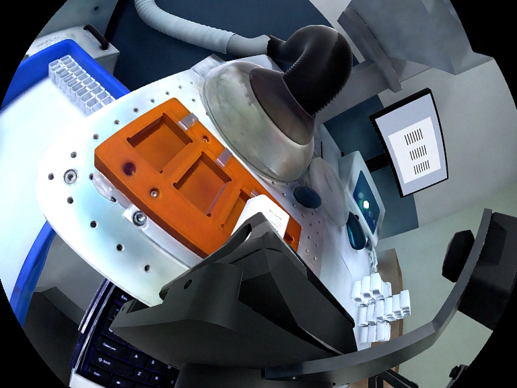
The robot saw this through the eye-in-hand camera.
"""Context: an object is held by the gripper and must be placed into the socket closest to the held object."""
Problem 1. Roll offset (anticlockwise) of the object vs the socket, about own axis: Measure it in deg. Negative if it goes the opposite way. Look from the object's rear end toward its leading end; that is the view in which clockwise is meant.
4

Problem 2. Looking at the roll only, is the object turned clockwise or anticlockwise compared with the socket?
anticlockwise

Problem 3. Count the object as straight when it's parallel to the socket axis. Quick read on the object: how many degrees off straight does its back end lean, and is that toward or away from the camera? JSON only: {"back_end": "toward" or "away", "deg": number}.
{"back_end": "toward", "deg": 9}

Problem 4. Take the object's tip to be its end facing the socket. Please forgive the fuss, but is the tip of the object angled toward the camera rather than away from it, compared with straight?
No

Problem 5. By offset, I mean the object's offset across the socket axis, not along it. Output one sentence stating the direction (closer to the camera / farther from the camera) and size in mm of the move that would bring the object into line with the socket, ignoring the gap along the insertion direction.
Move it 11 mm farther from the camera.

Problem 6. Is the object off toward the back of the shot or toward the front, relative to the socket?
Toward the front

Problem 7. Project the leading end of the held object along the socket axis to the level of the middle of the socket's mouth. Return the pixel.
(242, 235)

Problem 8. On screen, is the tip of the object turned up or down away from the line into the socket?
up

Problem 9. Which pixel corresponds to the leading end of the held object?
(251, 233)

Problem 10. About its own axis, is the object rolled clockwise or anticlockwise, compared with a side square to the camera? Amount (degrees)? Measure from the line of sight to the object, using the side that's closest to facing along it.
clockwise, 35°

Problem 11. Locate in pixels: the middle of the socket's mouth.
(246, 219)

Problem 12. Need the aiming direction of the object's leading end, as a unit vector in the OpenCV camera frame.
[-0.62, 0.23, 0.75]
